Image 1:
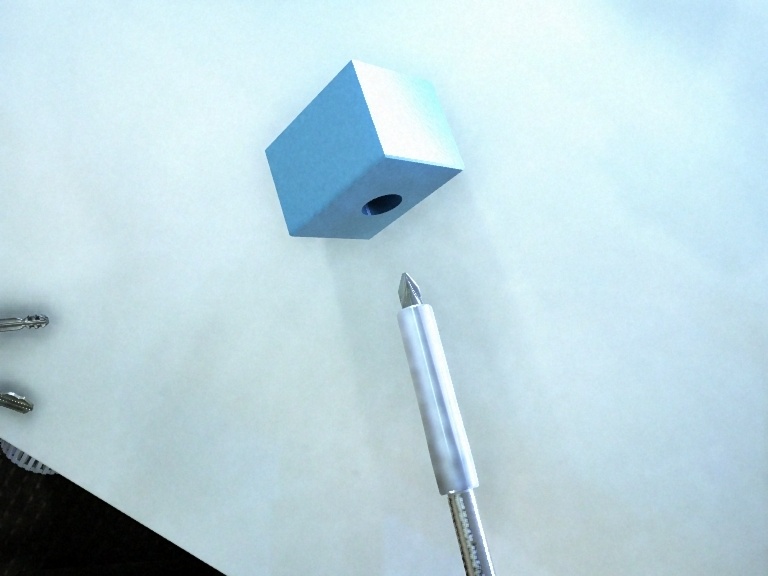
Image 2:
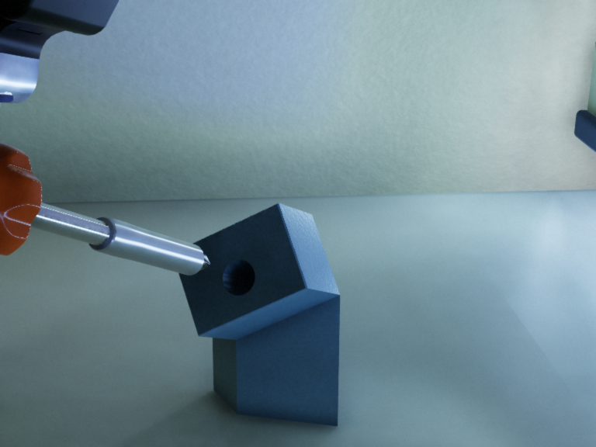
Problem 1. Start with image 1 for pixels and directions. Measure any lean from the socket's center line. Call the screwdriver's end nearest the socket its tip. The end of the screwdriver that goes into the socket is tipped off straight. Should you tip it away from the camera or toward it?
toward

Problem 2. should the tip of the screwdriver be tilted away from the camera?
no

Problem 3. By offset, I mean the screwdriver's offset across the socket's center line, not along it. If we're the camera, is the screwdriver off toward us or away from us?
toward us

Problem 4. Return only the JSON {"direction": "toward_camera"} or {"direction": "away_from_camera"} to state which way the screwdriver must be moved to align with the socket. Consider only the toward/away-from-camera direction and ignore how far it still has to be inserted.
{"direction": "away_from_camera"}

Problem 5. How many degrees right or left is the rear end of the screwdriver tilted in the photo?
4.2° left.

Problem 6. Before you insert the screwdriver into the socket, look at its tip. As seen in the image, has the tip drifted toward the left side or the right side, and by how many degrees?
The right side, 4.2 degrees
